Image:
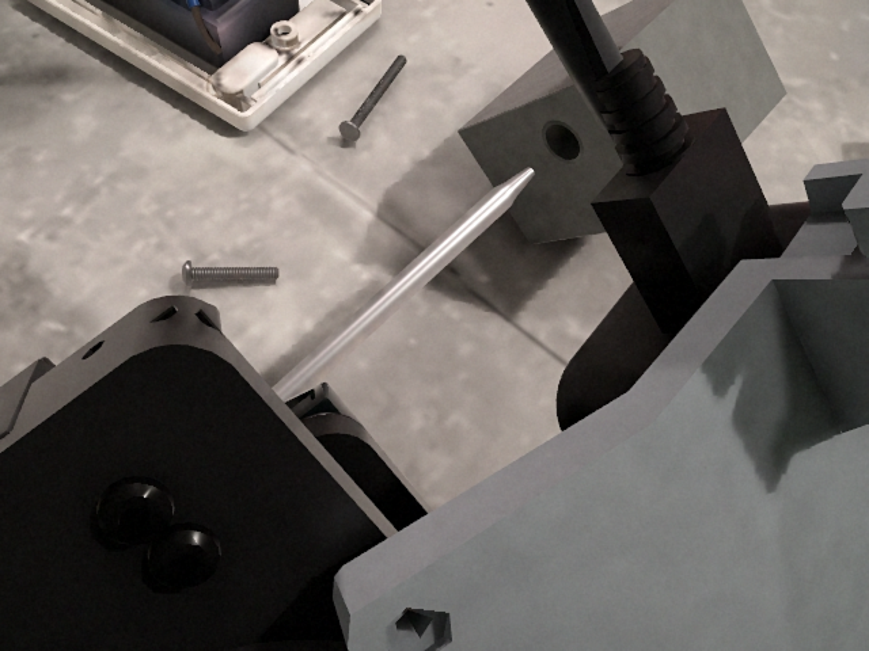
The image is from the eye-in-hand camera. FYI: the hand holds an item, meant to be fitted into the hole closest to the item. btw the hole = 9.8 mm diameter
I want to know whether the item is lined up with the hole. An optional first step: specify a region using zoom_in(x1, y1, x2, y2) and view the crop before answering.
zoom_in(420, 40, 620, 240)
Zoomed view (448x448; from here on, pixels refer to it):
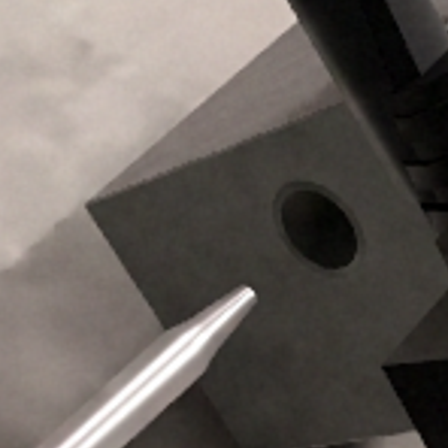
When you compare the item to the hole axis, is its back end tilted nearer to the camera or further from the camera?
further
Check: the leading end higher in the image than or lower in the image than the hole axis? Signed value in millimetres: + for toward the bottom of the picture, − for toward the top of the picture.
-0.2
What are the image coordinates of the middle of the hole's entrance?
(318, 229)
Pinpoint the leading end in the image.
(247, 294)
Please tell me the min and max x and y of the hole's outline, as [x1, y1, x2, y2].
[281, 190, 357, 268]
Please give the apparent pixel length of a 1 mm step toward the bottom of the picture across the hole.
9.4
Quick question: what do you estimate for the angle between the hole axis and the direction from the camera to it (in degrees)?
51°
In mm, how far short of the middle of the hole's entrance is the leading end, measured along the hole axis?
12.4 mm
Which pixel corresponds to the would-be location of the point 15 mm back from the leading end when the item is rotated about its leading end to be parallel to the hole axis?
(158, 379)
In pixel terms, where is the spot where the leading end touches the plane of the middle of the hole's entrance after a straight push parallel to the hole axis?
(317, 228)
